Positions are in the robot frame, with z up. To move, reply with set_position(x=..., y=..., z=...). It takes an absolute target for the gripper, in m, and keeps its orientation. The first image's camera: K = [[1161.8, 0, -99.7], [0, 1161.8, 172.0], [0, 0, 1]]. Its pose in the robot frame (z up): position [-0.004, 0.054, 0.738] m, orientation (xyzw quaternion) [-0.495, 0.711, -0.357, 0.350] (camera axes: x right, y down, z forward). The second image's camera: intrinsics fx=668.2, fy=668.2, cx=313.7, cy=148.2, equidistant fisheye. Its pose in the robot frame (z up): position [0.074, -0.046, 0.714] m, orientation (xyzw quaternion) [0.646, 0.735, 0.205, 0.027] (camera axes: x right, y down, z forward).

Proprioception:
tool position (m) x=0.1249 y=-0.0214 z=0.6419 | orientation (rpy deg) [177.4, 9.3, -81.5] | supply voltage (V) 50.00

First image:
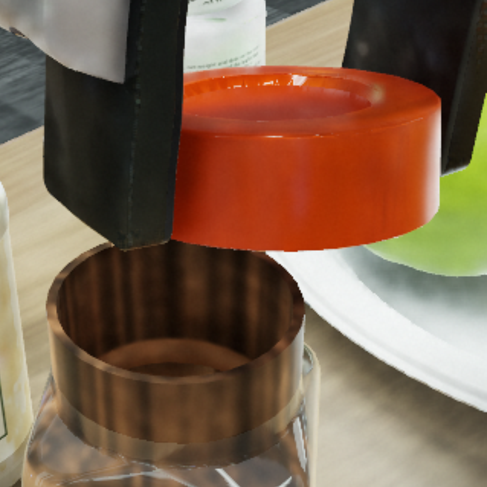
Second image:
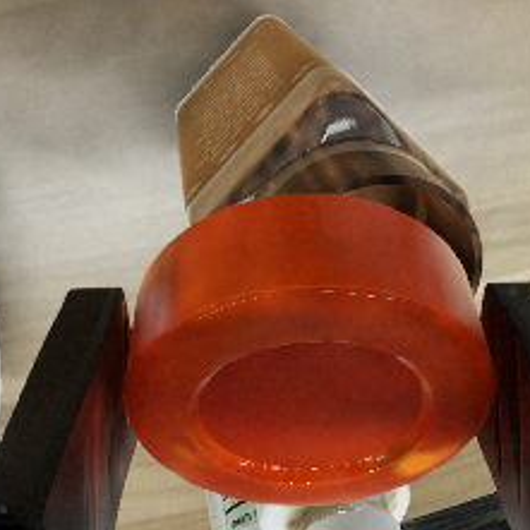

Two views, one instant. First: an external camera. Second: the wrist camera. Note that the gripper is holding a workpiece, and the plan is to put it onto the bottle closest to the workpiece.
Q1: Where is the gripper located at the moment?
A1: x=0.1249 y=-0.0214 z=0.6419
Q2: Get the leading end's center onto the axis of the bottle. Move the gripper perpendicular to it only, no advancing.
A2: set_position(x=0.1263, y=-0.0065, z=0.6419)
